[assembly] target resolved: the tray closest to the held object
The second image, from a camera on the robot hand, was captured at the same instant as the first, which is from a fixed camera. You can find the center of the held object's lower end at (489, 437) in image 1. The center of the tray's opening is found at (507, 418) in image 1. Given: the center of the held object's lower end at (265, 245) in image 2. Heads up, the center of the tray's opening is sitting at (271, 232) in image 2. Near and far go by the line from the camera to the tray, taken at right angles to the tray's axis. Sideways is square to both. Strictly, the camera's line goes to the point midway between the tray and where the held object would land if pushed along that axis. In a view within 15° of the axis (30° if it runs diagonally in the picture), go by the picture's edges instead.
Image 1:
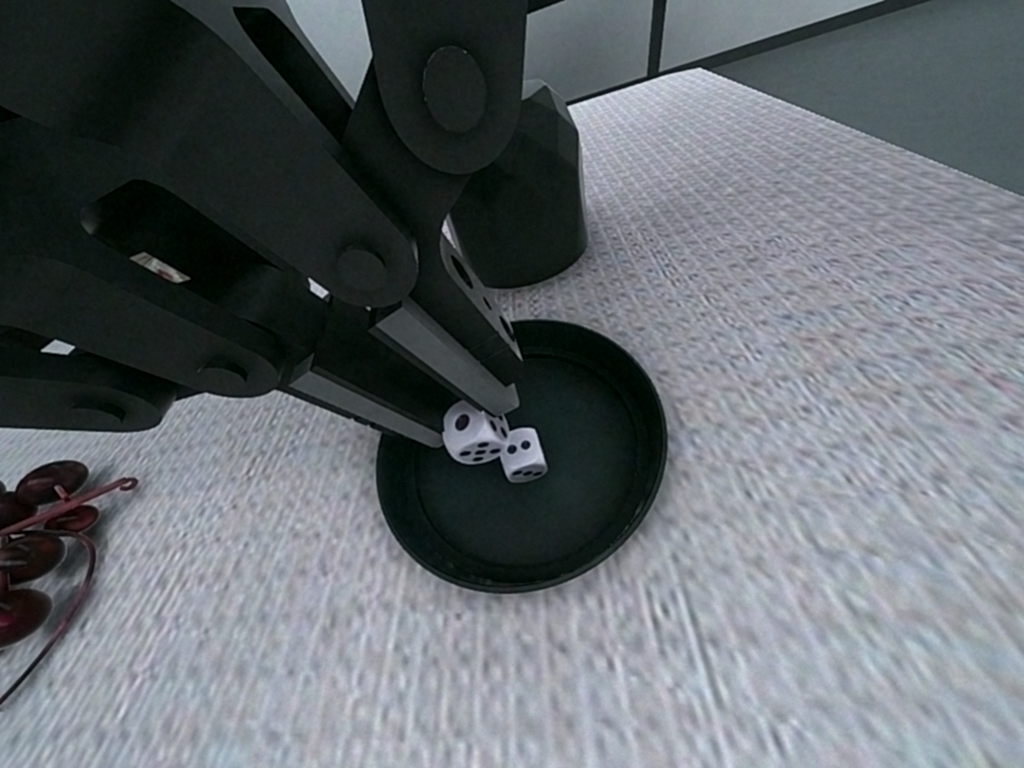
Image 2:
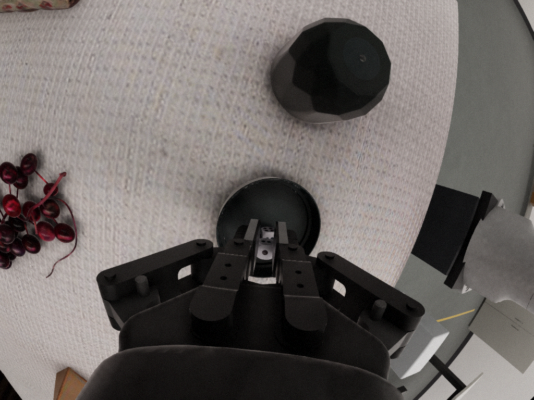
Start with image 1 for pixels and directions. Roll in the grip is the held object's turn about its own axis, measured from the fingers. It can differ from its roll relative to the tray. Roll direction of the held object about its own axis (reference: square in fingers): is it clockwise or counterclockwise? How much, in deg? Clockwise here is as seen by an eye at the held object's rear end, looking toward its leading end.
0°
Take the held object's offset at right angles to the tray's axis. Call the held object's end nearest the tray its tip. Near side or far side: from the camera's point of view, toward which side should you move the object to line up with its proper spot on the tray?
Far side
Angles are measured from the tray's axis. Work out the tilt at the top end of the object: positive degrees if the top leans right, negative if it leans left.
-16°
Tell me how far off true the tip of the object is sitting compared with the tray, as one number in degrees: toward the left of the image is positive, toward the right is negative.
-16°
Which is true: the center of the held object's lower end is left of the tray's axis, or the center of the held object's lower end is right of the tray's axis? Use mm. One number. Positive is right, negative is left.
-7
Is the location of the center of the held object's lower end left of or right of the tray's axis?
left
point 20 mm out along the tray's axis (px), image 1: (486, 375)
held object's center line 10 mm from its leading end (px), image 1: (465, 424)
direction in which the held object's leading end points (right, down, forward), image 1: [0.48, 0.44, 0.76]
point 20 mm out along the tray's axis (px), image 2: (279, 243)
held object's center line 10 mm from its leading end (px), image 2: (265, 251)
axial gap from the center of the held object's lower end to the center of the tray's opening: 6 mm
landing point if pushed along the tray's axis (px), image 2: (264, 241)
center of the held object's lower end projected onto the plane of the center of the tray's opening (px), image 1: (495, 447)
